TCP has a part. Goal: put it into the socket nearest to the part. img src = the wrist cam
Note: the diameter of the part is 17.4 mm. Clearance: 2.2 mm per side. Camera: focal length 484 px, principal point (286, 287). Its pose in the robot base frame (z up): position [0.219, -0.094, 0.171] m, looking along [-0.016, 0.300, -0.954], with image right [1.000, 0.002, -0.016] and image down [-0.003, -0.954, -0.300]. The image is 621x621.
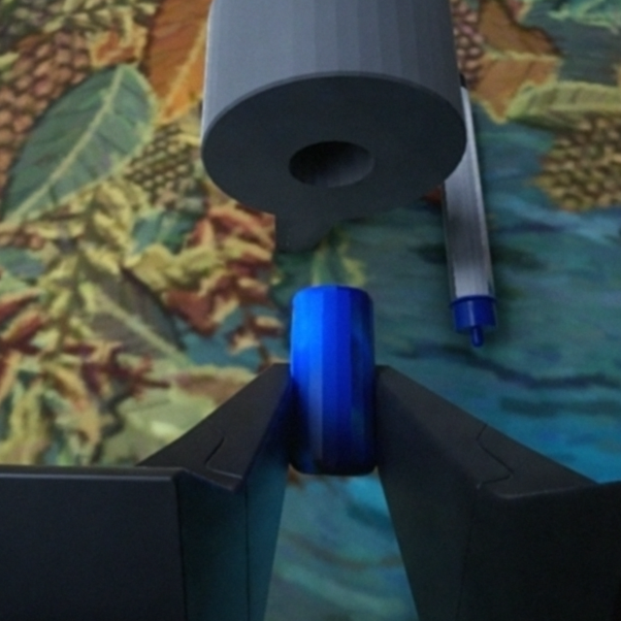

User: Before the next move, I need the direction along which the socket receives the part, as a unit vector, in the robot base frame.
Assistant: [0.00, 1.00, 0.00]
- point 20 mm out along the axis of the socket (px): (332, 237)
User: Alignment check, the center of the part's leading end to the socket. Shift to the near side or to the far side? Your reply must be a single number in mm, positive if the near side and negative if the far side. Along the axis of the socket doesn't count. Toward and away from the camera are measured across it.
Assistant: -7.6
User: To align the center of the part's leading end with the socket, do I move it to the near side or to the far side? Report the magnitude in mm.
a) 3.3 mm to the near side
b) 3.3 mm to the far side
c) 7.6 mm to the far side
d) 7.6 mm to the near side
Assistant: c
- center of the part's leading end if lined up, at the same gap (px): (334, 306)
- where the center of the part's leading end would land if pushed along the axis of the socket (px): (328, 149)
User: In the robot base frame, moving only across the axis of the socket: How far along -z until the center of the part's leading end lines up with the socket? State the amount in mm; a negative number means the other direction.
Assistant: 7.5
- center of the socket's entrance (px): (330, 166)
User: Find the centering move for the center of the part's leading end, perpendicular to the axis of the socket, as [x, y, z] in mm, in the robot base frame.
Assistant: [1.1, 0.0, -7.5]
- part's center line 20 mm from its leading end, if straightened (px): (335, 390)
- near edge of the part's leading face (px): (332, 284)
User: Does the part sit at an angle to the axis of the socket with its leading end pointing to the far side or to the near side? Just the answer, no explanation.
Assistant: far side
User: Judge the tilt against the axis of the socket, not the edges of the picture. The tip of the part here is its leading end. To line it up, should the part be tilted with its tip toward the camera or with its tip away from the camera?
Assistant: Tilt it 2.0° with its tip toward the camera.
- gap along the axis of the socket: 37.5 mm
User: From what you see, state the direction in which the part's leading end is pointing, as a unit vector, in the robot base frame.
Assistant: [0.03, 1.00, -0.03]
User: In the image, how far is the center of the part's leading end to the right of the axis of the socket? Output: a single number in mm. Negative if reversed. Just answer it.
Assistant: -0.4
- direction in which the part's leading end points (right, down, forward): [0.03, -0.94, 0.33]
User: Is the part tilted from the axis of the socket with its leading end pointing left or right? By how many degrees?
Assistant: 1.4 deg right
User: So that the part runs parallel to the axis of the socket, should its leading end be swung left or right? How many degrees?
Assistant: 1.4 deg left
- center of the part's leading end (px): (332, 297)
